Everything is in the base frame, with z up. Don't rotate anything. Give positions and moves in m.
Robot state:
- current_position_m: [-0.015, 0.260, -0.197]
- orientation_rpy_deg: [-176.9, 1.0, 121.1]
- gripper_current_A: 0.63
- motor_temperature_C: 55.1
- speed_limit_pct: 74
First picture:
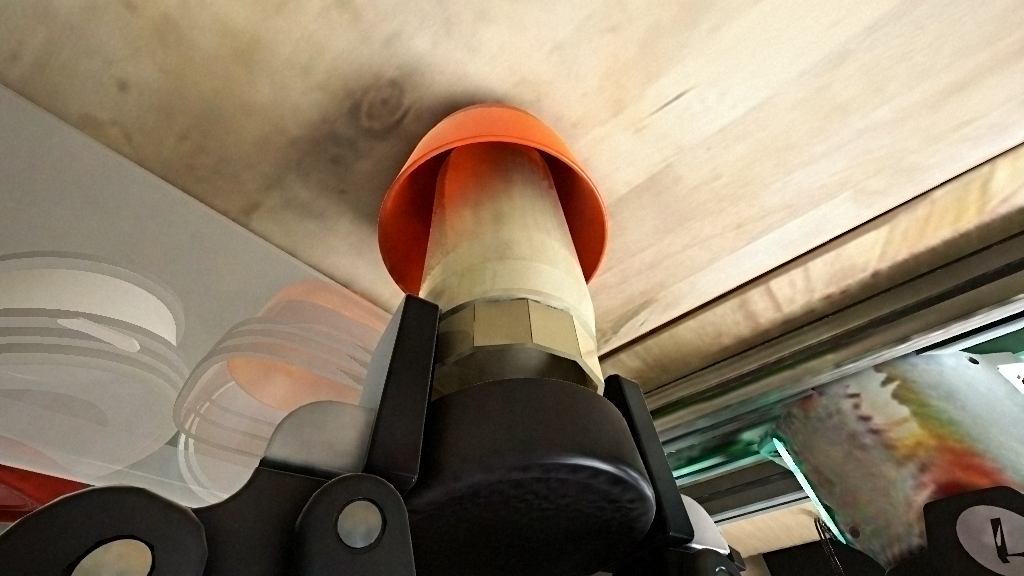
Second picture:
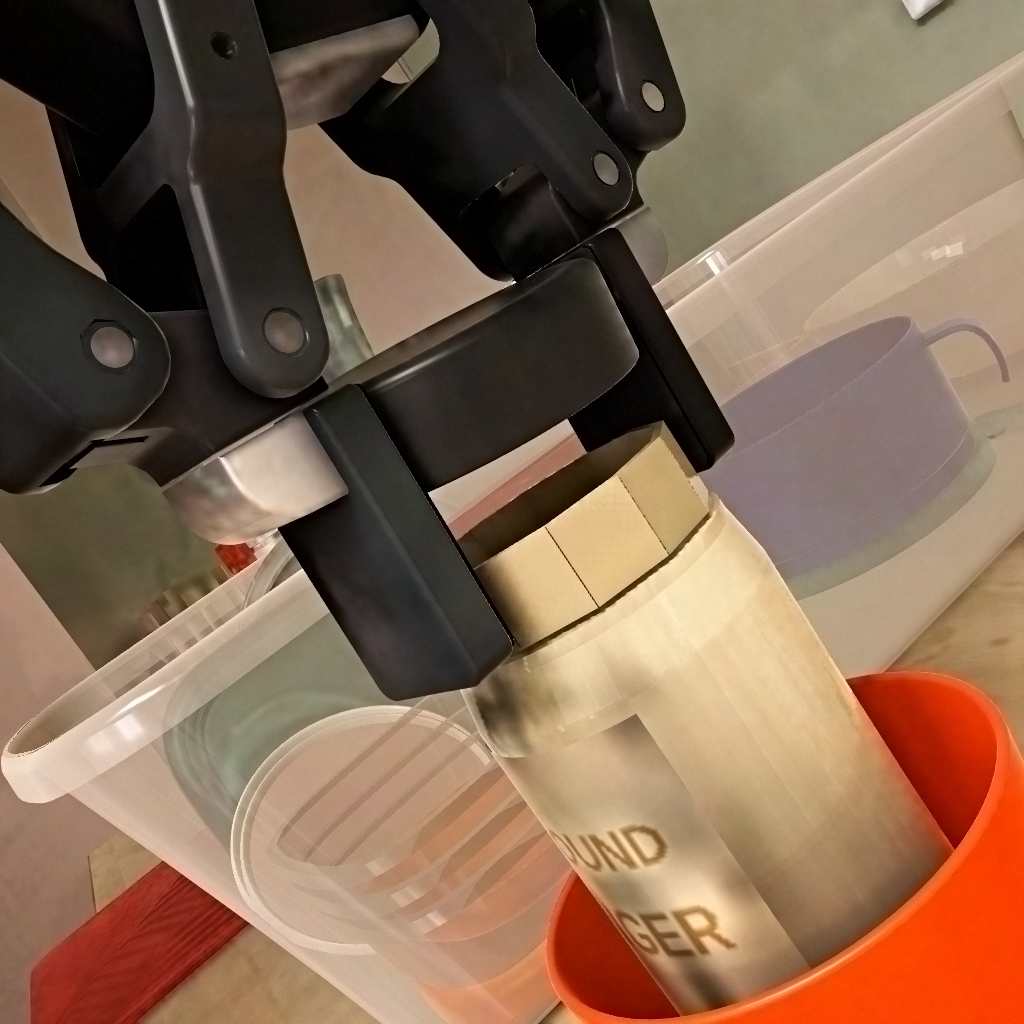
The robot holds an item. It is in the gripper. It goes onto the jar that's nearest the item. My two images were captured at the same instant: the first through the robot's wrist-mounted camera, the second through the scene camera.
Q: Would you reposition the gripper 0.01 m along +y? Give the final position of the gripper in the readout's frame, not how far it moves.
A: [-0.015, 0.270, -0.197]
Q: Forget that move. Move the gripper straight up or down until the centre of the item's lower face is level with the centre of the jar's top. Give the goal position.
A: [-0.015, 0.260, -0.209]
